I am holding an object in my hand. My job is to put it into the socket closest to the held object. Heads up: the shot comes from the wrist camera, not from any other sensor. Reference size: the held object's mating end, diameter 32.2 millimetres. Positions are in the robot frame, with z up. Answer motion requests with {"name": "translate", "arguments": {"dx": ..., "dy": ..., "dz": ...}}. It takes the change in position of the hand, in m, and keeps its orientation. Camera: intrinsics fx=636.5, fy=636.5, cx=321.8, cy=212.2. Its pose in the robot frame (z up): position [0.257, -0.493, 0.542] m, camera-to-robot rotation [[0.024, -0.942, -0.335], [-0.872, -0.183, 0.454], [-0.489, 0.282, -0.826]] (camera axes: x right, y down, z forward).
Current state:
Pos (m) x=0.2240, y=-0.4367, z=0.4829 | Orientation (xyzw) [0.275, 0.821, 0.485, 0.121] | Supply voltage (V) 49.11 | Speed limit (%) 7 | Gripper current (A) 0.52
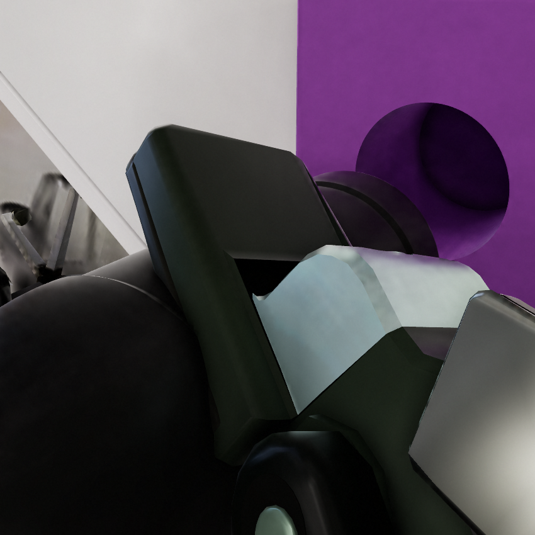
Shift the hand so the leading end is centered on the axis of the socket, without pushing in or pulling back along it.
{"name": "translate", "arguments": {"dx": 0.0077, "dy": -0.0034, "dz": 0.0000}}
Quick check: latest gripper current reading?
0.52 A
